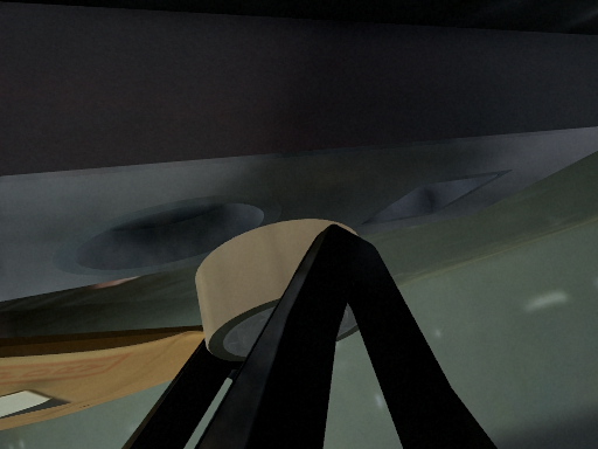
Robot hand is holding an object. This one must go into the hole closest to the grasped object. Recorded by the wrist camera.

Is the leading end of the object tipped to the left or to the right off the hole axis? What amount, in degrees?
Right, 3°

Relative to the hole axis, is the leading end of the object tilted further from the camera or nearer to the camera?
Further

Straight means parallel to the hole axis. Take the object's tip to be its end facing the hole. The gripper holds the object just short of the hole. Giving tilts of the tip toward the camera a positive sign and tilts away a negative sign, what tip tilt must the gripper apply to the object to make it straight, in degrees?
+16°

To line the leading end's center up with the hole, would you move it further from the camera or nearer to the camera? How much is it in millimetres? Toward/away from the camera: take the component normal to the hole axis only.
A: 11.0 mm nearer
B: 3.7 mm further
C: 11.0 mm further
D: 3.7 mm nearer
A

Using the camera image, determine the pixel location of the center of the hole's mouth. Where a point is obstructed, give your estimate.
(173, 239)

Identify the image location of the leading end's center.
(279, 264)

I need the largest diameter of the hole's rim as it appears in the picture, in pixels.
194 px

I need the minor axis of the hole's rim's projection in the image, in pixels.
51 px

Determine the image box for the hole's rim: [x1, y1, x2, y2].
[74, 203, 264, 269]

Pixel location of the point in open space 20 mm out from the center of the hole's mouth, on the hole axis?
(194, 324)

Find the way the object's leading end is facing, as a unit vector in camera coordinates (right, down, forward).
[-0.24, -0.84, 0.49]

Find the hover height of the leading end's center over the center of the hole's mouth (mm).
10.3 mm

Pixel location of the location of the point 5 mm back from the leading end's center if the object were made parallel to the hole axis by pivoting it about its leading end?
(285, 284)

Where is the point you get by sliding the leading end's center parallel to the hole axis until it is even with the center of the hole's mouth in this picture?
(268, 226)
